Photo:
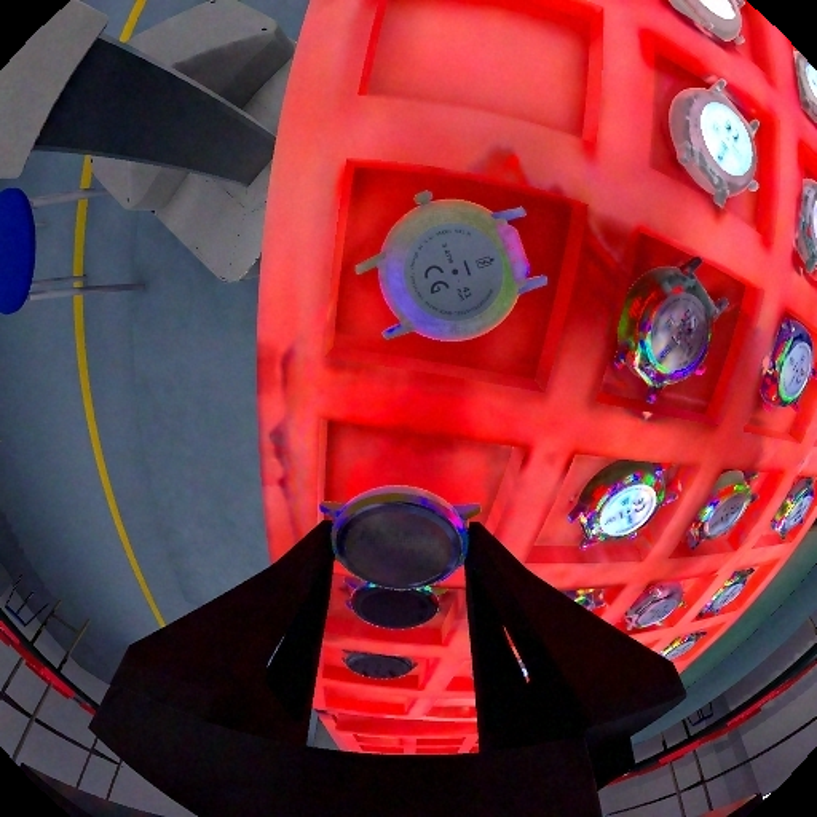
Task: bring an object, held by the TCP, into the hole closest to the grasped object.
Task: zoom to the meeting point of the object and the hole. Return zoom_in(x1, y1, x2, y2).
zoom_in(230, 250, 590, 610)
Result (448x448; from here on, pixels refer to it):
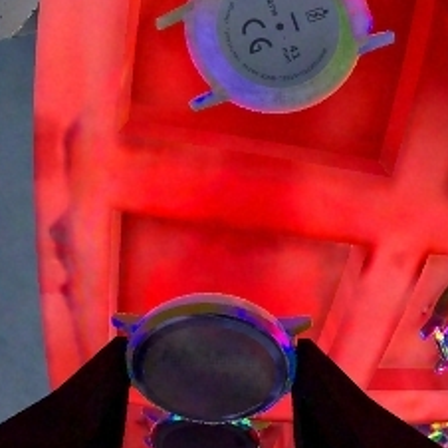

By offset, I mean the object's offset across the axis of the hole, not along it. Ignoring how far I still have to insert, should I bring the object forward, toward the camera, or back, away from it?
I should bring it forward.

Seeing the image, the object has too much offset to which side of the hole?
The left

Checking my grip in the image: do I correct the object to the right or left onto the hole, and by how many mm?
Right, 3.3 mm

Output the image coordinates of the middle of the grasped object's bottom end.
(212, 346)

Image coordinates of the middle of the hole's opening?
(226, 313)

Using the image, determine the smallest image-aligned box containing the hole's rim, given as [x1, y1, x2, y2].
[108, 207, 369, 388]

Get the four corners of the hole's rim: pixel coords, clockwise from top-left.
(110, 207), (369, 245), (314, 388), (108, 362)

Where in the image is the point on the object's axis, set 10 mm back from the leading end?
(210, 372)

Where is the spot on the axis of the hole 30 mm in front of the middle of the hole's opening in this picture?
(223, 394)

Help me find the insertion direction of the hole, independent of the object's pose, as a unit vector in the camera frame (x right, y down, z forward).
[0.03, -0.42, 0.91]

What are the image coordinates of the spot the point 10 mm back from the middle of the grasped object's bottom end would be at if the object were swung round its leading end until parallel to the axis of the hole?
(210, 373)
